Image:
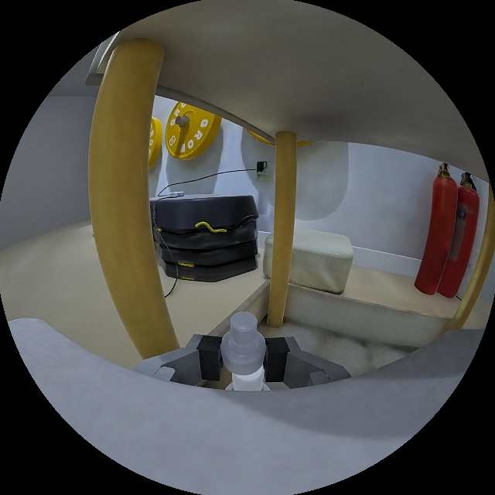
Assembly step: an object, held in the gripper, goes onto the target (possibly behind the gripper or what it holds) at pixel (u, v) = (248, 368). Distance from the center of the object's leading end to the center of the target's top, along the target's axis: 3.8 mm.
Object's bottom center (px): (243, 357)
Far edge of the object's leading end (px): (243, 341)
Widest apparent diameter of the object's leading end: 41 px
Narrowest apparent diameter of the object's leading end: 34 px
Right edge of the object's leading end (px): (263, 357)
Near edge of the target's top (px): (248, 381)
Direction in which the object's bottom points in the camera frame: [-0.02, 0.89, 0.46]
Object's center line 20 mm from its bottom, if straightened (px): (242, 333)
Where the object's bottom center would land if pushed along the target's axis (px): (243, 361)
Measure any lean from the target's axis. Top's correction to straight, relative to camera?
8.3° away from the camera.
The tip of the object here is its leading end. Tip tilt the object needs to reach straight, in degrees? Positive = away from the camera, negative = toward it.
-8.3°
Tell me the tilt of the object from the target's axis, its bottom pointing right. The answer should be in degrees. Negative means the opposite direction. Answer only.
-0.9
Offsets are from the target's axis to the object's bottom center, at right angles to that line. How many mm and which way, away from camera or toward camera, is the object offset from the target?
4.8 mm away from the camera.
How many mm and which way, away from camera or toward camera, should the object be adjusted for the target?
4.8 mm toward the camera.
